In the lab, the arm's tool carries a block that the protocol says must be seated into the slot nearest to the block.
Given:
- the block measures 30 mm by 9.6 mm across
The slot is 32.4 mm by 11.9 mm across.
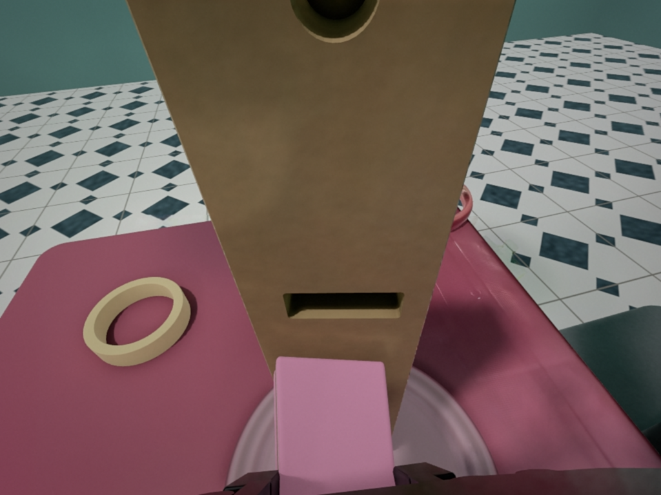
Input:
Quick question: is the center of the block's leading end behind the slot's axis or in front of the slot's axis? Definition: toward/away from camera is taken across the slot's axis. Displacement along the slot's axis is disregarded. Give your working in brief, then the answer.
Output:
Leading end at (328,366), slot at (343,306)
Gap along the axis ≈ 10.5 mm
Pushed straight in, it lands at (329,333)
Its miss has a component of 27.1 px away from the viewer
Scale that way ≈ 1.92 px/mm
Offset = 27.1 / 1.92 = 14.1 mm
Answer: behind
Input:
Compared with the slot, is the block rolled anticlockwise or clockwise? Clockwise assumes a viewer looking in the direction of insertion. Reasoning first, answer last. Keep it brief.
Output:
Across its leading end, its midline runs from (275,362) to (379,369)
Matched to the slot, that would run from (276,369) to (381,362)
So it's rolled about 14° clockwise
Answer: clockwise
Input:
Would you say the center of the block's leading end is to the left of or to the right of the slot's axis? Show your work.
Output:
Leading end at (328,366), slot at (343,306)
Gap along the axis ≈ 10.5 mm
Pushed straight in, it lands at (329,333)
Its miss has a component of 13.2 px to the left
Scale that way ≈ 3.43 px/mm
Offset = 13.2 / 3.43 = 3.8 mm
Answer: left
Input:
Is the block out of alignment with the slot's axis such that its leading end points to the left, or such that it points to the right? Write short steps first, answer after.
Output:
Leading end at (328,366)
20 mm back along its center line: (332,445)
If it were straight, that would be at (326,446)
The difference has a component of 5.9 px to the right
At about 4.21 px/mm, that's 5.9 / 4.21 = 1.4 mm
Its back end leans asin(1.4 / 20) = 4° that way, so its leading end points to the left
Answer: left
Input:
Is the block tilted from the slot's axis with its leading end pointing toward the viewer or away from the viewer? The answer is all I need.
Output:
away
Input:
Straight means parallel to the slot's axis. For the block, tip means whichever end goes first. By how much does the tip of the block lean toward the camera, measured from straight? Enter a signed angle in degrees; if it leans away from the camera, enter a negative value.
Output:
-2°
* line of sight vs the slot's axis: 54°
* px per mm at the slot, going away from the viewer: 2.1
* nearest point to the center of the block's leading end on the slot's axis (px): (343,340)
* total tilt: 5°
